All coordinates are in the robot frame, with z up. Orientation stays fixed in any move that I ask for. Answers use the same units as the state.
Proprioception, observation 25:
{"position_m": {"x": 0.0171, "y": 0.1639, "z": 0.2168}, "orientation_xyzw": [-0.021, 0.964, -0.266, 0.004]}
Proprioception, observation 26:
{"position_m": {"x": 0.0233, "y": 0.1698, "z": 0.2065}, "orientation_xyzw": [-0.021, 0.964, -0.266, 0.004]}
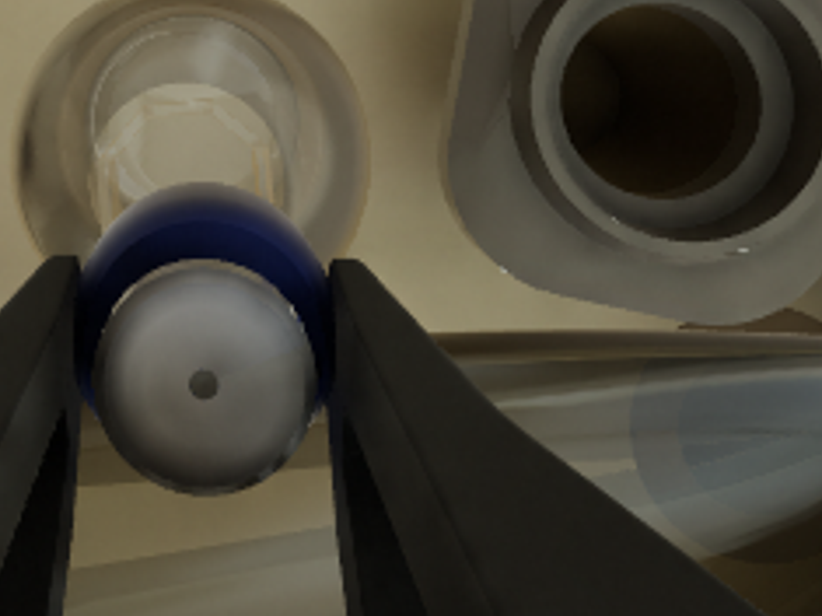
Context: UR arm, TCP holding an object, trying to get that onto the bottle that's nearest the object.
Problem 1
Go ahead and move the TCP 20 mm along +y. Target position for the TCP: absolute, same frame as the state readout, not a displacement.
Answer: {"x": 0.0233, "y": 0.1898, "z": 0.2065}
